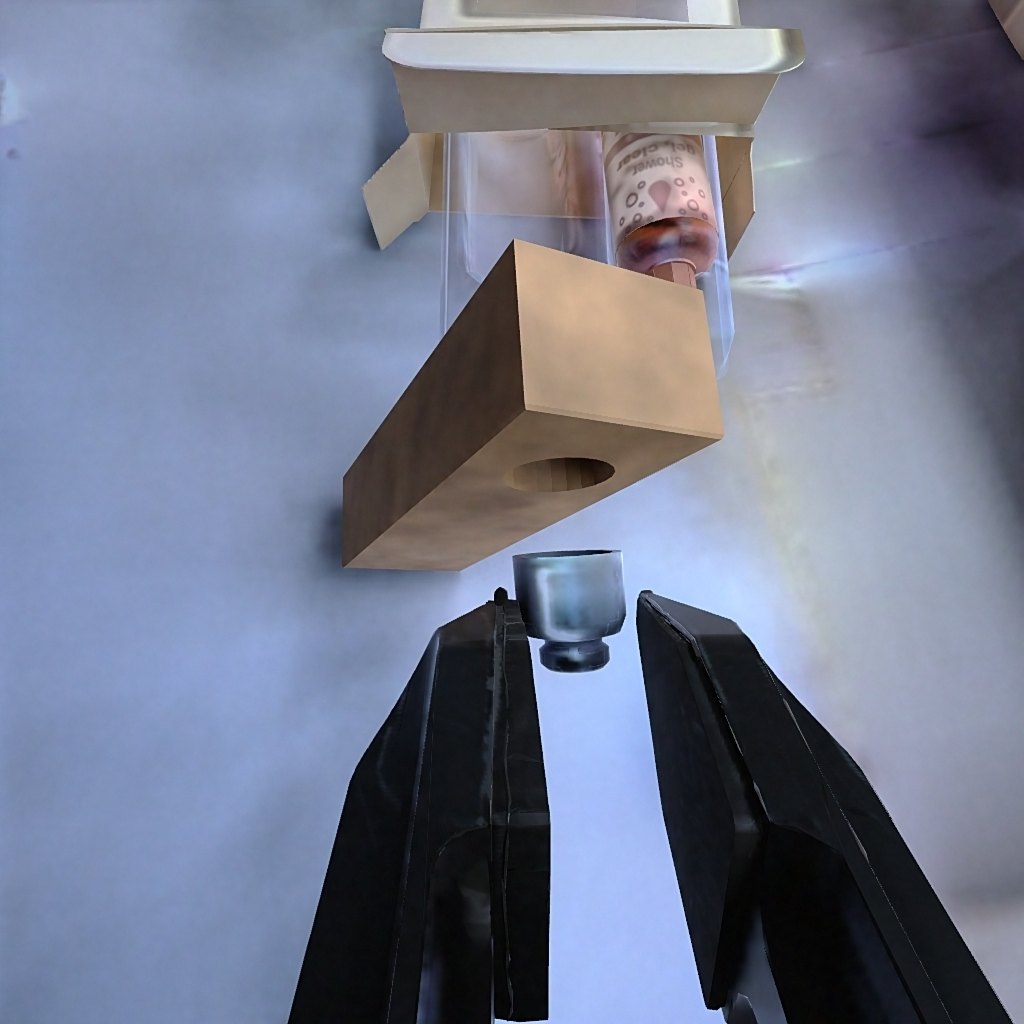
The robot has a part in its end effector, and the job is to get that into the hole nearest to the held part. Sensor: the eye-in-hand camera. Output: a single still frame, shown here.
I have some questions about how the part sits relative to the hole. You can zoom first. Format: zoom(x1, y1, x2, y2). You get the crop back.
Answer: zoom(460, 400, 760, 700)
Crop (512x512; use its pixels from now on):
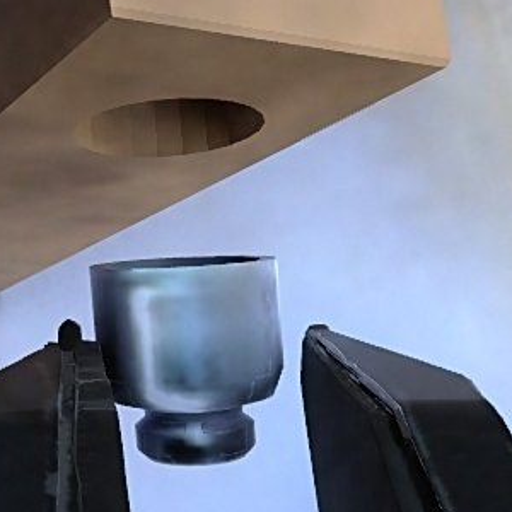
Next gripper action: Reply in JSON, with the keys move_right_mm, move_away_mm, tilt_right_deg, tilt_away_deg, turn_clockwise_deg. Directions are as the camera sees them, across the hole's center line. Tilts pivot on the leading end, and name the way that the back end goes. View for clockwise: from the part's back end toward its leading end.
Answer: {"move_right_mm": -0.3, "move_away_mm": -2.3, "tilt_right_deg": 0, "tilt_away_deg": -15, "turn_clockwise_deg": 0}
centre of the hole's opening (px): (168, 129)
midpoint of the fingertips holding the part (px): (191, 353)
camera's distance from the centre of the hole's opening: 10.8 cm
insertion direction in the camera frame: [-0.06, -0.96, 0.27]
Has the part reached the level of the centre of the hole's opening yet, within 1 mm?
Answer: no
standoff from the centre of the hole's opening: 12.1 mm
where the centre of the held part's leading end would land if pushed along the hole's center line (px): (172, 137)
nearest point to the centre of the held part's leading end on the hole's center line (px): (178, 255)
